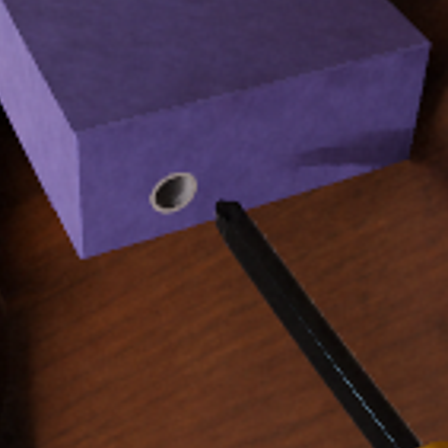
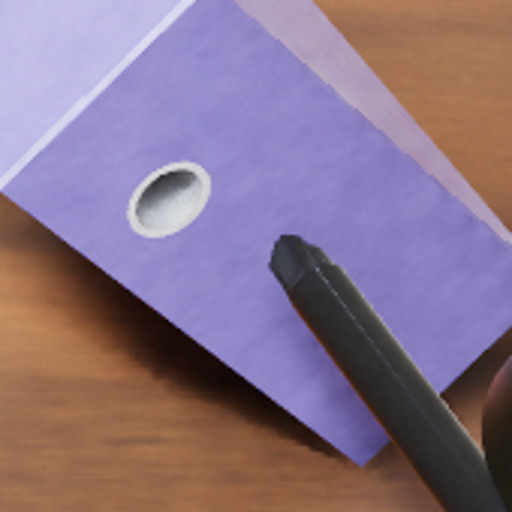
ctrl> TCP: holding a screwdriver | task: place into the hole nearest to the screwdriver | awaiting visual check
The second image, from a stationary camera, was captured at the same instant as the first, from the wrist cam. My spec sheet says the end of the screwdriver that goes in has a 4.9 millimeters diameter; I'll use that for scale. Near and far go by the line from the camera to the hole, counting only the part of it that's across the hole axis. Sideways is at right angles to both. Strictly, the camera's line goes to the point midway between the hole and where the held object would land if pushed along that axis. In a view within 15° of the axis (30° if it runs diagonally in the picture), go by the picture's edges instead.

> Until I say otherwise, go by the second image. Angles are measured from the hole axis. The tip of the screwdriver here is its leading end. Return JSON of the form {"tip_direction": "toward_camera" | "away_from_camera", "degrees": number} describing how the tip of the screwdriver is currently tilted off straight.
{"tip_direction": "toward_camera", "degrees": 2}

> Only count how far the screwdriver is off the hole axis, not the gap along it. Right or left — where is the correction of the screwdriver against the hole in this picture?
Left

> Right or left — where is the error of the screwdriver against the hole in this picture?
Right
